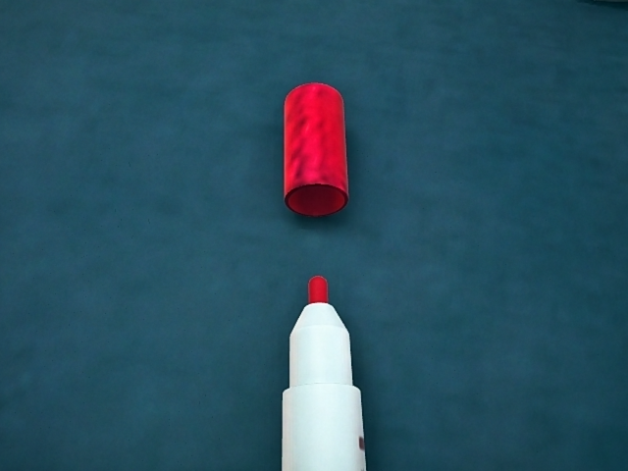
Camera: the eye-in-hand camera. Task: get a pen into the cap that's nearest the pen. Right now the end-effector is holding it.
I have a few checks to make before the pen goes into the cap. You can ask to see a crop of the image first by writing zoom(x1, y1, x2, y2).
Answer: zoom(190, 20, 580, 410)
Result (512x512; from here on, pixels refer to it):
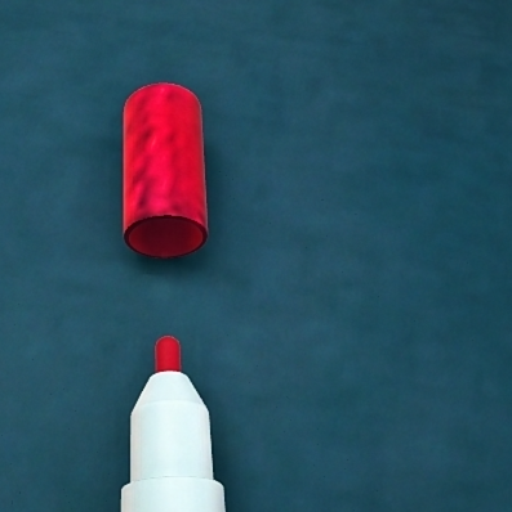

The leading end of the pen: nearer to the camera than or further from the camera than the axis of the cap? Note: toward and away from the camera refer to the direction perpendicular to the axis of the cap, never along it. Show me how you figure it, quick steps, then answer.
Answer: Leading end at (167, 338), cap at (165, 238)
Gap along the axis ≈ 21.5 mm
Pushed straight in, it lands at (164, 226)
Its miss has a component of 12.0 px nearer to the camera
Scale that way ≈ 2.88 px/mm
Offset = 12.0 / 2.88 = 4.2 mm
Answer: nearer

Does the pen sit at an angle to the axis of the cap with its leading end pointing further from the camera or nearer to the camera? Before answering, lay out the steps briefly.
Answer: If it were straight, the pen would be seen about 68° from end-on
It's seen about 63° from end-on
Its tail end leans 68 - 63 = 5° nearer to the camera, so its leading end points further from the camera
Answer: further
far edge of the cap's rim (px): (166, 256)
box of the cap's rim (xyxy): [129, 218, 202, 256]
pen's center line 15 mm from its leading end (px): (170, 427)
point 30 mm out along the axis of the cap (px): (170, 396)
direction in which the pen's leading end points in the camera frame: [-0.03, -0.85, 0.53]
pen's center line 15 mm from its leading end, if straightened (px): (169, 430)
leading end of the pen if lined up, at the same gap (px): (168, 347)
